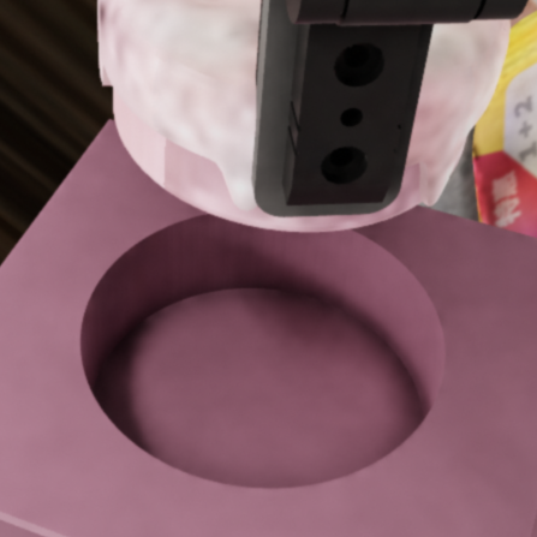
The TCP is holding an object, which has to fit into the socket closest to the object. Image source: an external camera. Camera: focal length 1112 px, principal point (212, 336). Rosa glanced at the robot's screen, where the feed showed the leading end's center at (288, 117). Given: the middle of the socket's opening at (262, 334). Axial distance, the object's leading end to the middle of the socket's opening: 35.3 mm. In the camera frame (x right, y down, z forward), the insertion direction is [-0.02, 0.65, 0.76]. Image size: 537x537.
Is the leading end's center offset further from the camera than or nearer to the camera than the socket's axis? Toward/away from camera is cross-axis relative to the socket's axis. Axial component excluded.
Further

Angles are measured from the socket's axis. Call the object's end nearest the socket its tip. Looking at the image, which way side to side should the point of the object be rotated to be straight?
Right

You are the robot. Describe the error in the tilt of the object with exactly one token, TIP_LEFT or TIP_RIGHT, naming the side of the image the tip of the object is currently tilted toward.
TIP_LEFT

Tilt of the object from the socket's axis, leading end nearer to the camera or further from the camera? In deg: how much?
Nearer, 1.1°

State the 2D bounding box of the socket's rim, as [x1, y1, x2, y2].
[80, 209, 445, 487]

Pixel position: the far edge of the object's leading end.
(296, 20)

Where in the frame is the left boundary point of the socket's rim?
(82, 318)

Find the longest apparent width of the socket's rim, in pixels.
365 px

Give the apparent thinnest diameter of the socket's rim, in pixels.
277 px

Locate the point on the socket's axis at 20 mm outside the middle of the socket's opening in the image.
(268, 260)

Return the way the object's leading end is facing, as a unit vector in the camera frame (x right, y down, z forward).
[-0.06, 0.66, 0.75]

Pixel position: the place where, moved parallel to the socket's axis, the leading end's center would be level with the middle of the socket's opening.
(276, 256)
